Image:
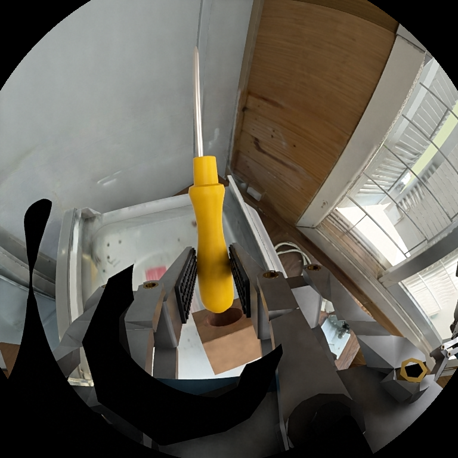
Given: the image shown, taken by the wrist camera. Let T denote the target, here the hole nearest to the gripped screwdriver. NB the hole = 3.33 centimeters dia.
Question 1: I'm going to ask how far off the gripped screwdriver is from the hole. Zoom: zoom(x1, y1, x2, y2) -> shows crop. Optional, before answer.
zoom(160, 180, 360, 380)
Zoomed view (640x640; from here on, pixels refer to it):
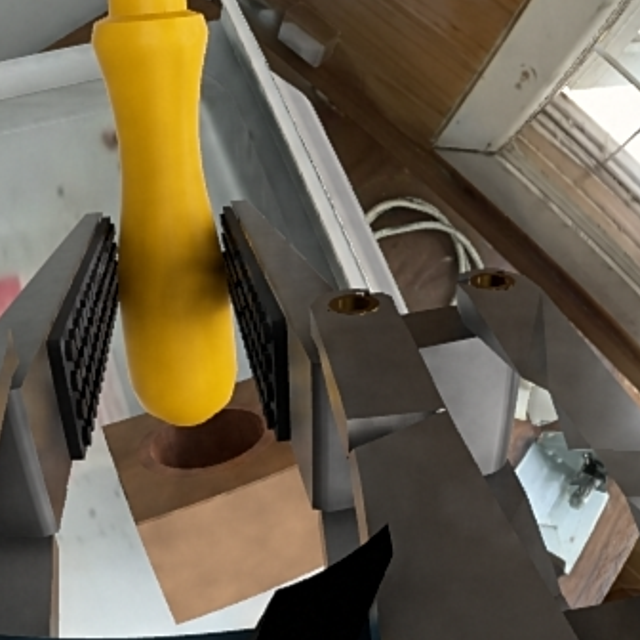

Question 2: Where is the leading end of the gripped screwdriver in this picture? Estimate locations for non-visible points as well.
[187, 409]

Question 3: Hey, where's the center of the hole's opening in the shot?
[207, 436]

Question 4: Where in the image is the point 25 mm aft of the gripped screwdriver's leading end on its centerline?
[177, 335]

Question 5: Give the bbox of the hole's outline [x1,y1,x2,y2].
[150, 408, 264, 469]

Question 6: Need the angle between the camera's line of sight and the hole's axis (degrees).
61.7

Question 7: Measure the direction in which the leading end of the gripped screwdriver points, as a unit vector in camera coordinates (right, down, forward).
[0.07, 0.96, 0.28]

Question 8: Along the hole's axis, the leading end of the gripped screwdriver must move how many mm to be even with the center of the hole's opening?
11.0 mm

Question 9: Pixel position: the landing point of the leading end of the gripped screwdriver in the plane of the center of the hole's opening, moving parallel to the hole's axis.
[197, 442]

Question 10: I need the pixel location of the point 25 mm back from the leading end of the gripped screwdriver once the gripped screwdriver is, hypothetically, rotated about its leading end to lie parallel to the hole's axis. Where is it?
[165, 326]

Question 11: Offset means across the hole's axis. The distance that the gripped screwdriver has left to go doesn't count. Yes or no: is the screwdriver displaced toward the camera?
Yes

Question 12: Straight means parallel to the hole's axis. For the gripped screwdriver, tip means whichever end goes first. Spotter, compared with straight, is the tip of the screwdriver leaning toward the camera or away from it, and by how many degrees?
Away from the camera, 15.5°

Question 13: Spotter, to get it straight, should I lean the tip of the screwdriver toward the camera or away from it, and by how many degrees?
Toward the camera, 15.5°

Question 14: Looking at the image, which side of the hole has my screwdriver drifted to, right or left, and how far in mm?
Left, 3.1 mm

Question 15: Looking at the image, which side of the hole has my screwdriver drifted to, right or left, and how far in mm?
Left, 3.1 mm

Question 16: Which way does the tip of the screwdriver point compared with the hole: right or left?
Left

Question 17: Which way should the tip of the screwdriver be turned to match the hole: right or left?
Right
